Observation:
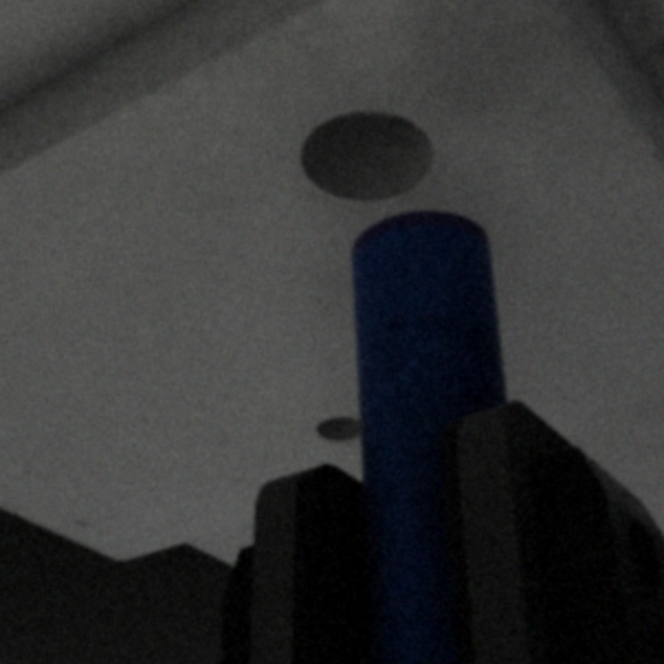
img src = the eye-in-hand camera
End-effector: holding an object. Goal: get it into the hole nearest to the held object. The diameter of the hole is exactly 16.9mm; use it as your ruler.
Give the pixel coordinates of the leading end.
[420, 246]
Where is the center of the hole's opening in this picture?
[367, 159]
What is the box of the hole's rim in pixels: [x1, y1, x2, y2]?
[302, 113, 433, 201]
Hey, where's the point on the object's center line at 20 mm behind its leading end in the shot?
[432, 395]
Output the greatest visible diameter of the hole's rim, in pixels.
132
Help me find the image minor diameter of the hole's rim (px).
87
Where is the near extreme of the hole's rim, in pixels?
[365, 112]
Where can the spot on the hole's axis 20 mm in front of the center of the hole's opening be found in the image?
[369, 288]
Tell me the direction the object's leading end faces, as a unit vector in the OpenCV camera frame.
[-0.04, -0.87, 0.49]
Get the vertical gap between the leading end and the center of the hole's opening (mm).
18.3
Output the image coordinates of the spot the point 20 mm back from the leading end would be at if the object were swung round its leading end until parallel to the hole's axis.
[426, 395]
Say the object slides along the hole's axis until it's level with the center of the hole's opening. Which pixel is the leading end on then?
[415, 127]
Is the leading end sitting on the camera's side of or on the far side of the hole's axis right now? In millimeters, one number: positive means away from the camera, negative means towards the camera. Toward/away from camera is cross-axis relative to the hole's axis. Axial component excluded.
-5.7
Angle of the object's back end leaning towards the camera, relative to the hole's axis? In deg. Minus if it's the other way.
-0.5
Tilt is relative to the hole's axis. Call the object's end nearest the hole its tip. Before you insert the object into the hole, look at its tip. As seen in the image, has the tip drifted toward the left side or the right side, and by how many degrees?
The left side, 1.8 degrees
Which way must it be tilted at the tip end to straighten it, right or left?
right
